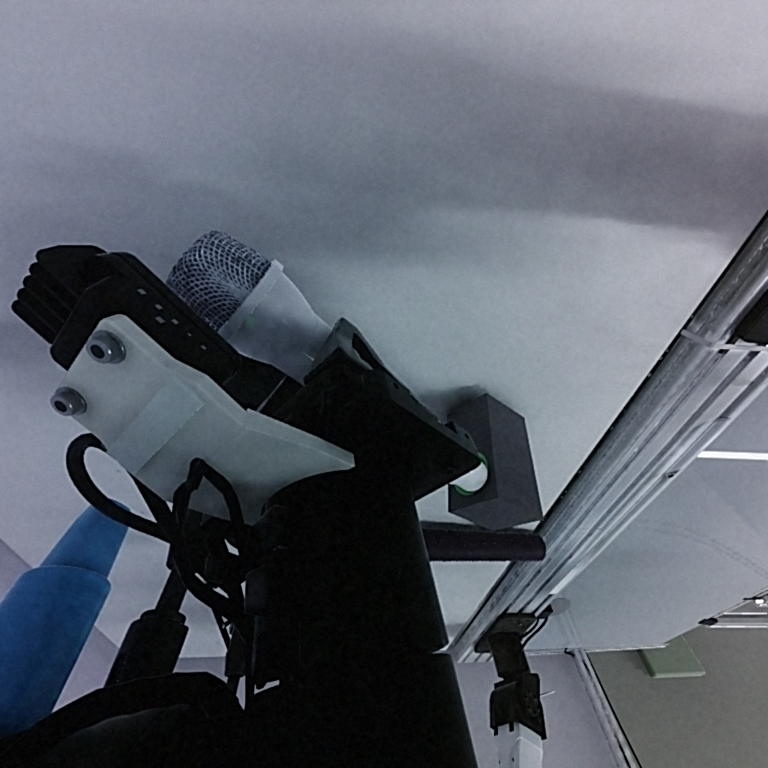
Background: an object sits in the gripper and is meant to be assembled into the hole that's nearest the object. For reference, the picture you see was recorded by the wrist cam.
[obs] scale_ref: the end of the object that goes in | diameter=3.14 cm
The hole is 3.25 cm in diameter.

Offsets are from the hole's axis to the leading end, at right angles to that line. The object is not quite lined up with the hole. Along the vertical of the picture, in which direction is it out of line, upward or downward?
Downward
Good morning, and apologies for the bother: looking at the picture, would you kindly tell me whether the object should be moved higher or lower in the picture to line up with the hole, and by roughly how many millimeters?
Higher, by 1 mm
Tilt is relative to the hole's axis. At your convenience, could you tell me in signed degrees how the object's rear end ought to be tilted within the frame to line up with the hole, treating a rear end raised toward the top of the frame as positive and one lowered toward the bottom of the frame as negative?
-7°
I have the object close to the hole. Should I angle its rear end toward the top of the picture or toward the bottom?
Bottom
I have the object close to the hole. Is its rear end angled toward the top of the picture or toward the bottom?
Top
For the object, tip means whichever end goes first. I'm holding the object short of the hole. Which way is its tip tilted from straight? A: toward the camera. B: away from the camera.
B
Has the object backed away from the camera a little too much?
No
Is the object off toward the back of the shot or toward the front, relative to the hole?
Toward the front
